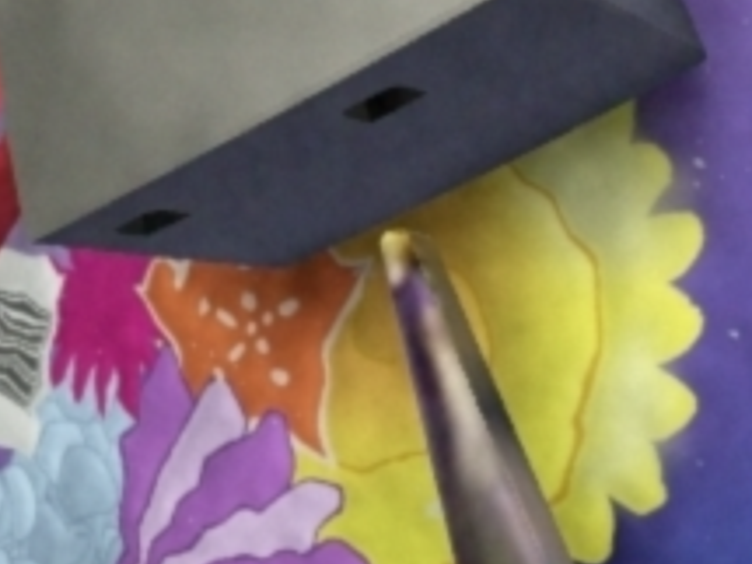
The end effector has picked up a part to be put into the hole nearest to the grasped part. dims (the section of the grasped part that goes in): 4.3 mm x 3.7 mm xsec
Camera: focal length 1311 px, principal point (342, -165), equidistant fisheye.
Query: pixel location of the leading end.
(400, 231)

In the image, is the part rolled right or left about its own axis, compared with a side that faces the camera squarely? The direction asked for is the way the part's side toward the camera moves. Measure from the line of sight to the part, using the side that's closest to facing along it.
left

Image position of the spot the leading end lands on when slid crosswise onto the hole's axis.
(426, 239)

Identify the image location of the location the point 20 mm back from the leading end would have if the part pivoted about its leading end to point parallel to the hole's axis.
(490, 509)

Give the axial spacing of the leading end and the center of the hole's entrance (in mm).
11.0 mm

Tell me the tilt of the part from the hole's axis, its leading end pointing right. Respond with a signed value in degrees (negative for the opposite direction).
-1.1

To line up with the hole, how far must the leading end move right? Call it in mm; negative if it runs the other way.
1.6

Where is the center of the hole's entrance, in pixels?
(382, 103)

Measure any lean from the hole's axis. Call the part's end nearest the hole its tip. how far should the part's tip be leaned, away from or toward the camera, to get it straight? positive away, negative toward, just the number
-10.6°

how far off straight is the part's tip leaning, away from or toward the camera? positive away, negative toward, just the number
+10.6°

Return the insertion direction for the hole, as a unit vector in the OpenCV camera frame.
[-0.28, -0.81, 0.52]

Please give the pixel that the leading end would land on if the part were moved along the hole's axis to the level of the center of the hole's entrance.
(354, 89)

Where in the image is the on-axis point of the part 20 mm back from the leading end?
(493, 500)

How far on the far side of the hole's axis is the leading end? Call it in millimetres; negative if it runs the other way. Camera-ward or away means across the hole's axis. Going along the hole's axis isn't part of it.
-4.7

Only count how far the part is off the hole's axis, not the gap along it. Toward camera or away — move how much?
4.7 mm away from the camera.
